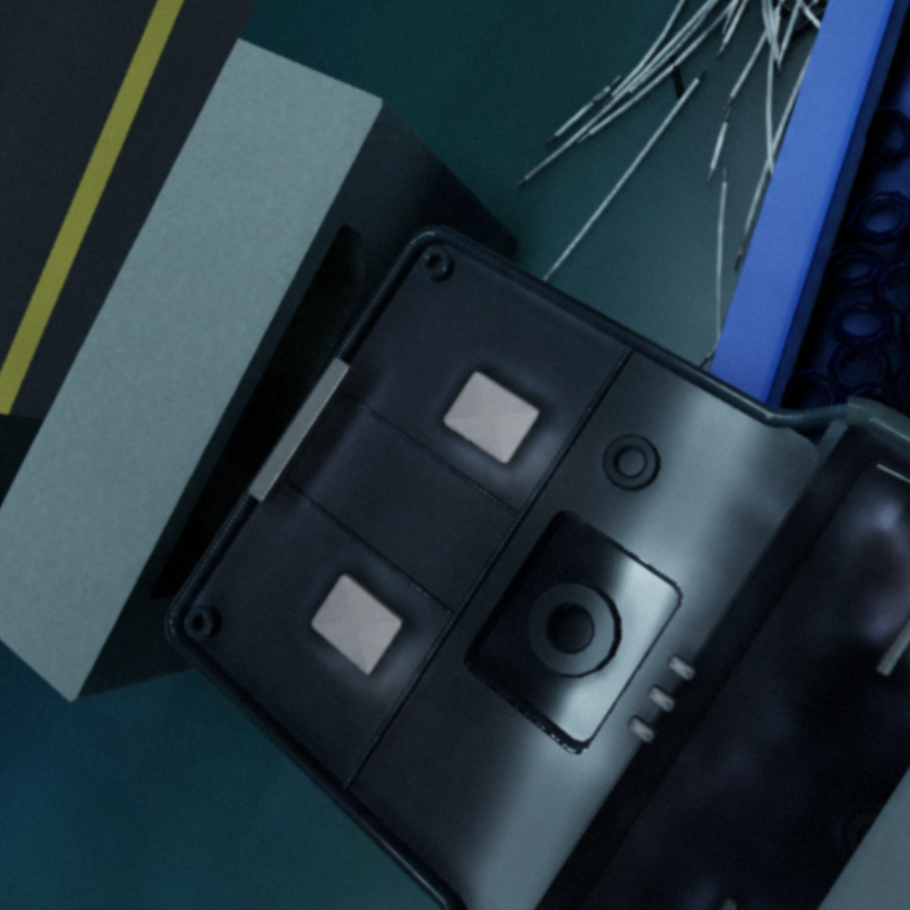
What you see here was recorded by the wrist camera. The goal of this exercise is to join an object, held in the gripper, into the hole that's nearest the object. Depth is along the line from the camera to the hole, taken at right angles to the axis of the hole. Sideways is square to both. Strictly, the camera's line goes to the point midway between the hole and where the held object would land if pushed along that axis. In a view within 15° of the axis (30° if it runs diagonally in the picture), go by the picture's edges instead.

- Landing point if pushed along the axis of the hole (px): [227, 376]
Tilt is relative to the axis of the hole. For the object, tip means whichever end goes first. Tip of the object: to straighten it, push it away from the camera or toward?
Toward
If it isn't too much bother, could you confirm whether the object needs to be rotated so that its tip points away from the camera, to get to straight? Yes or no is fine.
No
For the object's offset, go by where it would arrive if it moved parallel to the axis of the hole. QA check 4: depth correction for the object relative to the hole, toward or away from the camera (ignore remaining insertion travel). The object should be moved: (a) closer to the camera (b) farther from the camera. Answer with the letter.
b
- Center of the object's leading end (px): [313, 429]
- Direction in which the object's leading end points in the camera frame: [-0.77, -0.50, 0.38]
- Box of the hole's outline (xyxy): [158, 224, 364, 598]
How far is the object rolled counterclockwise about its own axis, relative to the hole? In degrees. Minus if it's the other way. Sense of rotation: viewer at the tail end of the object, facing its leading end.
-4
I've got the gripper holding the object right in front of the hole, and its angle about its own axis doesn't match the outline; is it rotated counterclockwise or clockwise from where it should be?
It's rotated 4° clockwise from where it should be.
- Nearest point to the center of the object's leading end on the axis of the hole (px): [347, 467]
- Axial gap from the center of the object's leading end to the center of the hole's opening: 21.3 mm
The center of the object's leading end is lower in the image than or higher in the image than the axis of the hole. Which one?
Higher
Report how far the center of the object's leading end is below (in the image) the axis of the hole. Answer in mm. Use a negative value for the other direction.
-2.6
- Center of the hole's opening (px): [269, 418]
